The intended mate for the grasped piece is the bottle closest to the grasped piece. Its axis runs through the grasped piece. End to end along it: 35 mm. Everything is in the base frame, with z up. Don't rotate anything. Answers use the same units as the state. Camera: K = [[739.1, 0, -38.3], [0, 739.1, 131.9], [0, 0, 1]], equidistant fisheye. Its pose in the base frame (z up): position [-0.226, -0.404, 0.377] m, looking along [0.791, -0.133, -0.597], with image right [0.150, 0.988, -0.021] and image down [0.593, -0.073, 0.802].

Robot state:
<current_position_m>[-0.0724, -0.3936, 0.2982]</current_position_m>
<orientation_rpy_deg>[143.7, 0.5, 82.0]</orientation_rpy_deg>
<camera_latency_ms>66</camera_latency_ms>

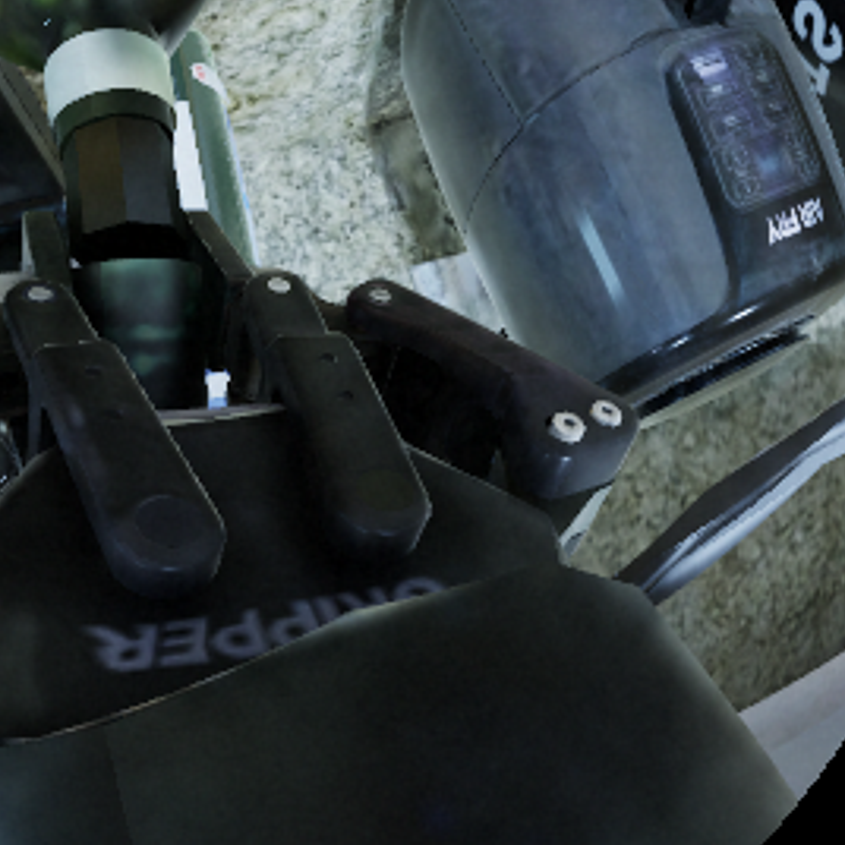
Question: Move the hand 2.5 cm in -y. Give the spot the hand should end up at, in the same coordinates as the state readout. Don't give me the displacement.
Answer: [-0.0724, -0.4186, 0.2982]
